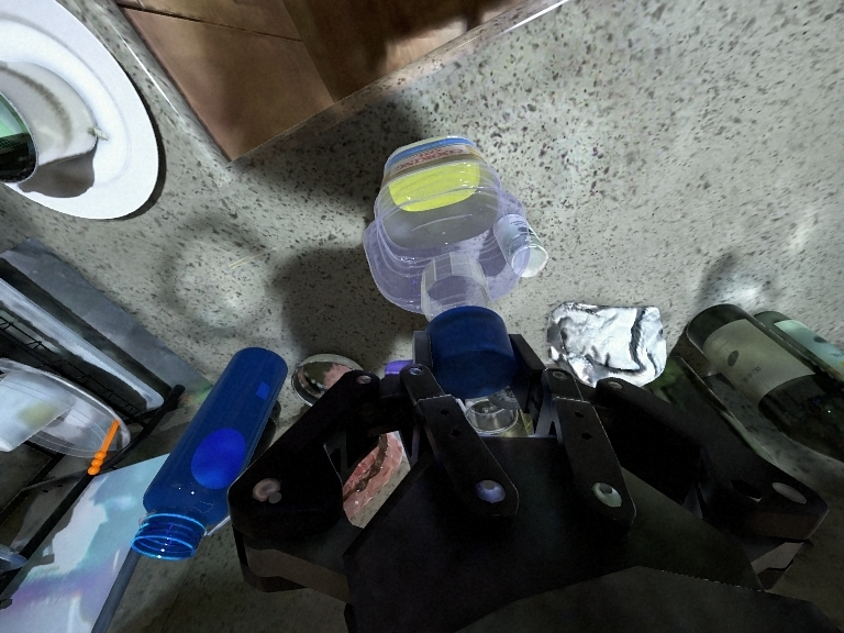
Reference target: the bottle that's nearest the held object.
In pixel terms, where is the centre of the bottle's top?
x=455, y=303

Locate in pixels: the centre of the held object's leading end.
x=464, y=332

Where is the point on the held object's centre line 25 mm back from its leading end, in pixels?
x=471, y=374

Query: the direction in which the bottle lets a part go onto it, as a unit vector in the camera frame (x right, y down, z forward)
[0.00, -0.60, 0.80]

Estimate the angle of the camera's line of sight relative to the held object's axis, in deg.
51 degrees

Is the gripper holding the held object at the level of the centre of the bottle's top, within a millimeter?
No

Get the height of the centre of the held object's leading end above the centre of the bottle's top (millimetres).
9.0 mm

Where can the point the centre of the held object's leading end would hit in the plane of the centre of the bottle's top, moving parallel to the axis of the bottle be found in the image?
x=462, y=322

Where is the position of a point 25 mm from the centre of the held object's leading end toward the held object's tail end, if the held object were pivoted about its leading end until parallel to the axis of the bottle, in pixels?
x=469, y=368

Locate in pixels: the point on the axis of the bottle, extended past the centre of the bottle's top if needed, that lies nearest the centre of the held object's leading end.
x=457, y=313

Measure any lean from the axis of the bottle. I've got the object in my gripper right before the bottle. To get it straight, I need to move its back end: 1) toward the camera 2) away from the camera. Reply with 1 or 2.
1

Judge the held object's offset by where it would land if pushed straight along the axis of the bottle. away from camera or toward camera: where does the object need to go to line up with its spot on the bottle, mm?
toward camera, 12.7 mm

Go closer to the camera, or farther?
Closer.

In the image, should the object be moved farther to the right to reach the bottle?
No

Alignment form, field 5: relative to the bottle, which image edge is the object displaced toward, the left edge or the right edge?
Right edge

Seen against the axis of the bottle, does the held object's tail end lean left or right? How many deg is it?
Right, 1 degree
